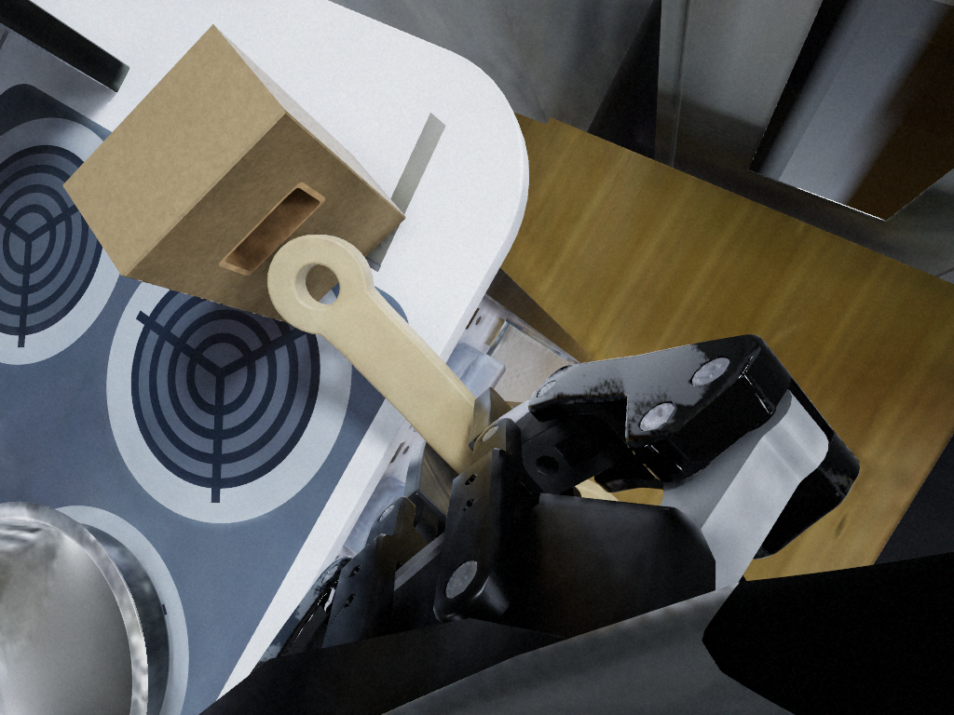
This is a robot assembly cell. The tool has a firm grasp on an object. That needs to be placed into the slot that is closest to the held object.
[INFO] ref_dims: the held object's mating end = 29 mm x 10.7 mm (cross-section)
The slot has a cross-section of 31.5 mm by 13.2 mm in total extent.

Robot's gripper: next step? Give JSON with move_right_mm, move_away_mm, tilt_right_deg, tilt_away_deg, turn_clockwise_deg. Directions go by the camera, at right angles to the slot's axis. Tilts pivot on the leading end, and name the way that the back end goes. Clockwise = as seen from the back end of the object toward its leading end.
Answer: {"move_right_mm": 0.1, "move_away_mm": 1.5, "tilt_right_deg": -7, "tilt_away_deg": -21, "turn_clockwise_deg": 1}

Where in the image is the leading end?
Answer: (285, 247)

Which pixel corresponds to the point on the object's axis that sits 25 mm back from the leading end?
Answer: (345, 310)

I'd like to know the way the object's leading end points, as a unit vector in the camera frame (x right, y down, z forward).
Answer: [-0.68, -0.72, -0.13]

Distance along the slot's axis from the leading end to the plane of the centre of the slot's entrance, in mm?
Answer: 8.1 mm

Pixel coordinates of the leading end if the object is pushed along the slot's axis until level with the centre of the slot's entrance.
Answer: (271, 228)

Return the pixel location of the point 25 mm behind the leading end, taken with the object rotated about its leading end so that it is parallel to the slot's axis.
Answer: (332, 309)
